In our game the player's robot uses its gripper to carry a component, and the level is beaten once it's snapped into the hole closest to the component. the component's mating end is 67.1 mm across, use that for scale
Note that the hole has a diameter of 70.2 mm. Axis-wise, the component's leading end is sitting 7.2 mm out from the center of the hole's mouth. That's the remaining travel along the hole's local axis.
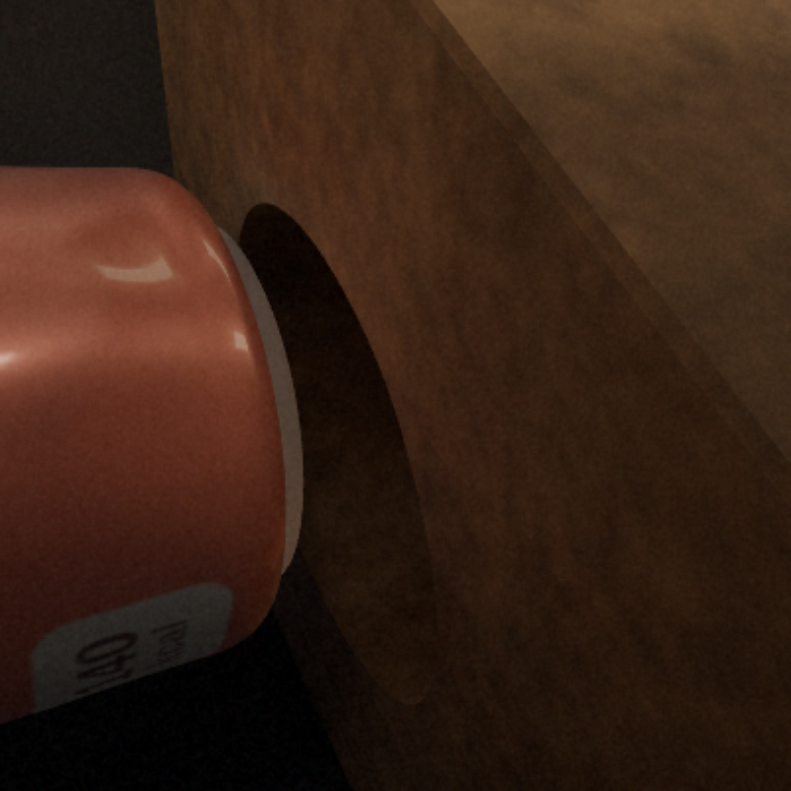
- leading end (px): (234, 406)
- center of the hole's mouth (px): (325, 461)
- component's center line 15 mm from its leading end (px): (121, 423)
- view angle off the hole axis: 76 deg
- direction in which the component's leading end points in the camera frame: [0.78, -0.20, 0.60]
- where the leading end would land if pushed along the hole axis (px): (284, 395)
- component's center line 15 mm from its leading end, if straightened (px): (121, 433)

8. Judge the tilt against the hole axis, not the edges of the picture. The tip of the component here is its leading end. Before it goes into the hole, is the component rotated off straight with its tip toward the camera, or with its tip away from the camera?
It's rotated with its tip away from the camera.

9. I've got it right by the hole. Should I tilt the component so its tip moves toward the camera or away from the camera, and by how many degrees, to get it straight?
Tip toward the camera, 7°

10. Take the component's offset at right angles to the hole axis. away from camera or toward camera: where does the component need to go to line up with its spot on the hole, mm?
toward camera, 11.8 mm

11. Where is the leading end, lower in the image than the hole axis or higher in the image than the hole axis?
higher

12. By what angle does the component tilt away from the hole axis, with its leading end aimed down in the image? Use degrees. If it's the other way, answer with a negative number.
5

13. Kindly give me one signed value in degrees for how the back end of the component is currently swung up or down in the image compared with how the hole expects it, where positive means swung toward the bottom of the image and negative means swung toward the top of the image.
-5°
